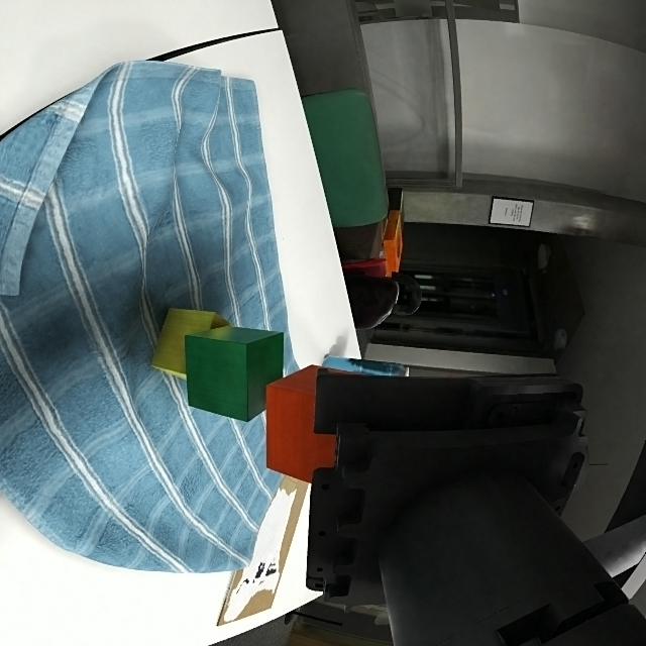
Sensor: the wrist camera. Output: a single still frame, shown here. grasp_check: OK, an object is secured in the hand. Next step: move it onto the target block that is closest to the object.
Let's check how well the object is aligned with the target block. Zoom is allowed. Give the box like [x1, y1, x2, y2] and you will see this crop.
[120, 280, 360, 520]
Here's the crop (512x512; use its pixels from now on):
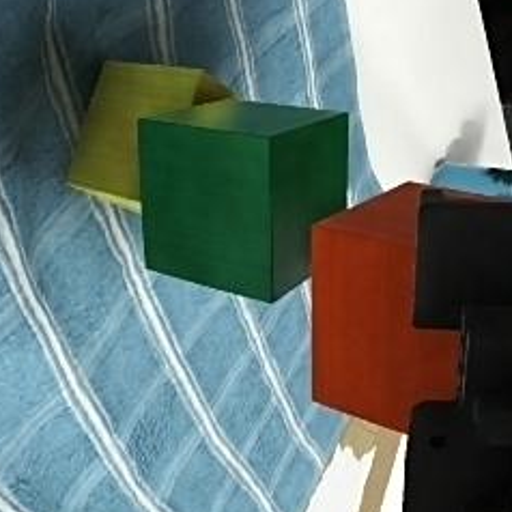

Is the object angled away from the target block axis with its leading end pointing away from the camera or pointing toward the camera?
Away

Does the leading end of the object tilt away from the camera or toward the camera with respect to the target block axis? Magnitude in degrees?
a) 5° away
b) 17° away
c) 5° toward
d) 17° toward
a

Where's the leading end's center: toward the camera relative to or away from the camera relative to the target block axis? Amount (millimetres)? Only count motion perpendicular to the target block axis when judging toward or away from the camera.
Toward, 13.7 mm

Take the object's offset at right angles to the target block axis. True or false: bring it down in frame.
False

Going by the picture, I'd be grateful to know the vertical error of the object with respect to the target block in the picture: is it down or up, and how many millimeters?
Down, 21.6 mm

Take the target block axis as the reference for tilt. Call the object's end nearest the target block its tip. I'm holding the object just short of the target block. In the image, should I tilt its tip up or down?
Down

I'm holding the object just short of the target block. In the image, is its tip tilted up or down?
Up
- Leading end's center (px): (361, 285)
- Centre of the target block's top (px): (313, 202)
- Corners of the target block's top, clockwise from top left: (269, 136), (350, 110), (348, 252), (273, 306)
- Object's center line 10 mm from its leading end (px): (393, 294)
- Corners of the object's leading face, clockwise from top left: (309, 224), (407, 179), (399, 330), (310, 402)
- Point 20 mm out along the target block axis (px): (372, 211)
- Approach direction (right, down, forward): [-0.94, -0.08, 0.32]
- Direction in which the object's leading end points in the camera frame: [-0.90, -0.11, 0.42]
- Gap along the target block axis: 26.0 mm
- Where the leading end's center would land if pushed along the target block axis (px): (279, 268)
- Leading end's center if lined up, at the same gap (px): (391, 214)
